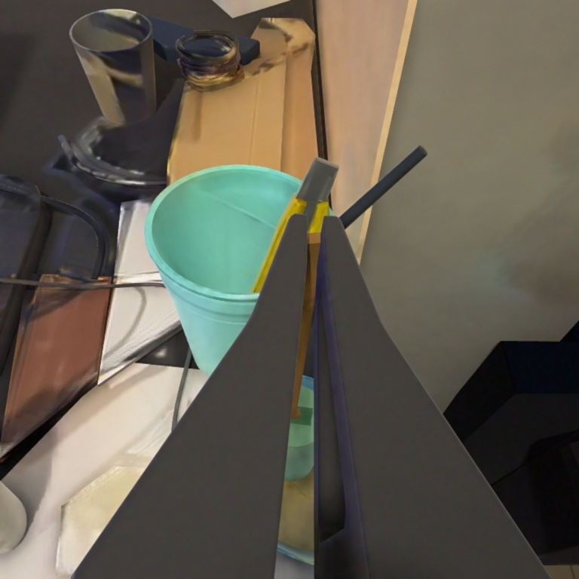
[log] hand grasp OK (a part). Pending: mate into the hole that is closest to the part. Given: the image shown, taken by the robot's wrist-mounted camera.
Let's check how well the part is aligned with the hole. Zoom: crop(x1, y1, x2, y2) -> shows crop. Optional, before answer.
crop(230, 360, 340, 470)
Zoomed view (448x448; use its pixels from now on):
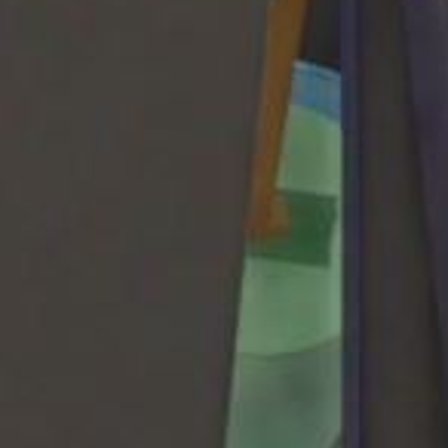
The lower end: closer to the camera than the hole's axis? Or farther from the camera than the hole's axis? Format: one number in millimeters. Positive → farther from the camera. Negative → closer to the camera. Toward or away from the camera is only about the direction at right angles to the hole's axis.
-5.3
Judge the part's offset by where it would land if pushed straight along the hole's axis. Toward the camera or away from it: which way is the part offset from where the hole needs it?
Toward
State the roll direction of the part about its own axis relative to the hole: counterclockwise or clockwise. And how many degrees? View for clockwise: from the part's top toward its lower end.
Counterclockwise, 14.7 deg
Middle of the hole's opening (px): (264,223)
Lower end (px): (235,230)
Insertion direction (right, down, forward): [-0.04, 0.56, 0.83]
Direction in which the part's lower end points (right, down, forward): [-0.04, 0.55, 0.83]
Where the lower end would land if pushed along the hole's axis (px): (231,268)
